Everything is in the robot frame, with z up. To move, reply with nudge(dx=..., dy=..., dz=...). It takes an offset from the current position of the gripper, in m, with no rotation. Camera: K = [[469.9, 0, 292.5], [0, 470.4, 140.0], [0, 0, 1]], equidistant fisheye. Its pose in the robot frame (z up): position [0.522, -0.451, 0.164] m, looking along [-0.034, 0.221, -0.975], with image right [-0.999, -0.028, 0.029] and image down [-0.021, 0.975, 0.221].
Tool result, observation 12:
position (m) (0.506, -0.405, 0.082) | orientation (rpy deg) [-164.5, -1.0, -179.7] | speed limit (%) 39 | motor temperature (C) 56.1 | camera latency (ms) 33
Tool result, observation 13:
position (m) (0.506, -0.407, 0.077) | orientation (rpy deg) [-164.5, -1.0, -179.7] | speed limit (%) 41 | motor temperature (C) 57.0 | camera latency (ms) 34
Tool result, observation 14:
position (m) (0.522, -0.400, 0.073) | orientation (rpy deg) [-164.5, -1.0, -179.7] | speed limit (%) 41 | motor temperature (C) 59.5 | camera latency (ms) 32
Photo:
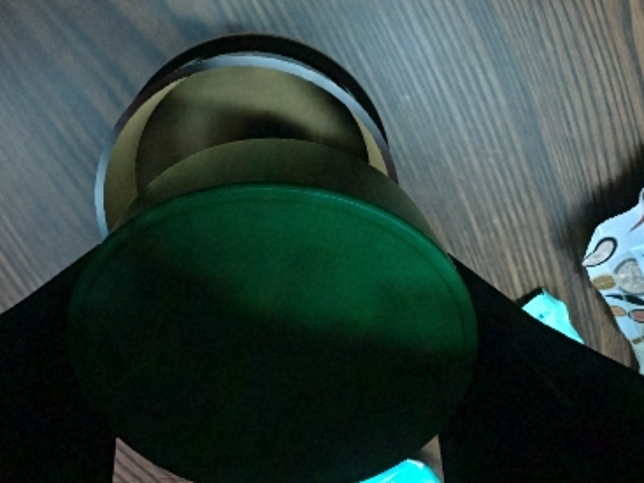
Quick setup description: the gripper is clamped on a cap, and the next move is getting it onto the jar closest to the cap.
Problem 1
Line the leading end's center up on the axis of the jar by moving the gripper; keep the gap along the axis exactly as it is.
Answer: nudge(dx=0.006, dy=-0.018, dz=0.000)

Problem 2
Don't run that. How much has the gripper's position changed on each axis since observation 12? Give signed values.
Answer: (0.016, 0.005, -0.009)
